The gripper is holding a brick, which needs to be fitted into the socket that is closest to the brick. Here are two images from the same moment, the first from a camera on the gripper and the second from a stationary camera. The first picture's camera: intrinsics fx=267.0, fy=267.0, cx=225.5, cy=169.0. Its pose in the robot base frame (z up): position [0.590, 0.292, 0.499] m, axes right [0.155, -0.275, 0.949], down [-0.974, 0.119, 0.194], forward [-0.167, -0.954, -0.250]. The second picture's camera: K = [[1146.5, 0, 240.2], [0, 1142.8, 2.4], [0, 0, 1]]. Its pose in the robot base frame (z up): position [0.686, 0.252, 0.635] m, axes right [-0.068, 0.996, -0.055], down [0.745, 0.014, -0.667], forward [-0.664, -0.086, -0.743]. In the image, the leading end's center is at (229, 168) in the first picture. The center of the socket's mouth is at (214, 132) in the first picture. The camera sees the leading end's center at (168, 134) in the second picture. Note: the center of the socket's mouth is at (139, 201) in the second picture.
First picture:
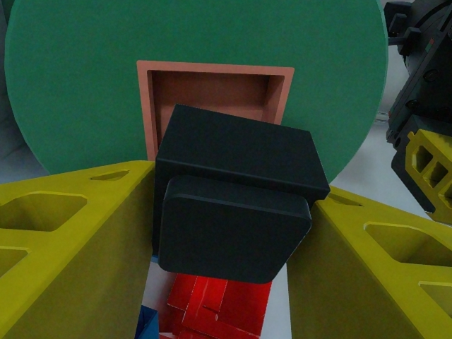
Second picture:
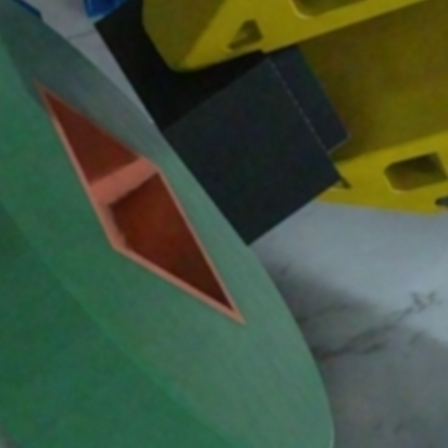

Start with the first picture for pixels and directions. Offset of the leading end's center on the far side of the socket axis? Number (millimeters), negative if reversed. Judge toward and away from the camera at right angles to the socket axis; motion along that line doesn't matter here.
+5
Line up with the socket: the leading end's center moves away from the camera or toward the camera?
Toward
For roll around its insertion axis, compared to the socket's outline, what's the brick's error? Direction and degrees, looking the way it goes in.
Clockwise 7°
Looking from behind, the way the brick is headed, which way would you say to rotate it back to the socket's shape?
Counterclockwise.
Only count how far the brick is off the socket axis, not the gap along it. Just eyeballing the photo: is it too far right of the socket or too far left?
It's too far right.
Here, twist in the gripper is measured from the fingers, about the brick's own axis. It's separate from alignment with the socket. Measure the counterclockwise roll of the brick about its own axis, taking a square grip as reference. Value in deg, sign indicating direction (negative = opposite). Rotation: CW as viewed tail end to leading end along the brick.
-8
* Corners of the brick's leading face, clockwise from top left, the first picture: (175, 102), (311, 131), (268, 214), (166, 197)
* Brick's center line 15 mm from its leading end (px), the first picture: (228, 212)
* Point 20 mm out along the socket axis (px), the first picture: (224, 180)
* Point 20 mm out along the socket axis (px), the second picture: (232, 123)
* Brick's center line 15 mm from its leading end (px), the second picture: (244, 81)
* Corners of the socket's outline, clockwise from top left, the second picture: (43, 90), (157, 170), (235, 312), (116, 242)
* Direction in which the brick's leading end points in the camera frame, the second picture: [-0.82, 0.57, -0.07]
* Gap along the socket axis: 11 mm
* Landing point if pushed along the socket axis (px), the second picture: (119, 176)
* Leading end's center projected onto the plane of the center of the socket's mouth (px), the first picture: (224, 144)
